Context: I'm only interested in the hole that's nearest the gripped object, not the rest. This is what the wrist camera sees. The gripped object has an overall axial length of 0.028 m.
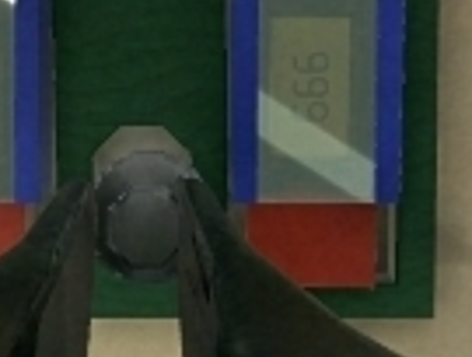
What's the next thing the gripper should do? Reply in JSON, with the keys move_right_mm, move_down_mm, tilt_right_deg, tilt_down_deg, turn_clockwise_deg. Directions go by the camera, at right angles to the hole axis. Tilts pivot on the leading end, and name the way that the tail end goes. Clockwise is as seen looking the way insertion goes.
{"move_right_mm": -5.1, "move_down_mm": 6.5, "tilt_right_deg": -1, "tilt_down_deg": 9, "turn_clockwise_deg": 0}
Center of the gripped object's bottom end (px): [150, 211]
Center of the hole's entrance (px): [141, 175]
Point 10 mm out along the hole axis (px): [139, 182]
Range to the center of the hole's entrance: 23.0 cm
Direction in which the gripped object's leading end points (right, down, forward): [0.03, 0.07, 1.00]
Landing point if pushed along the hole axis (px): [158, 153]
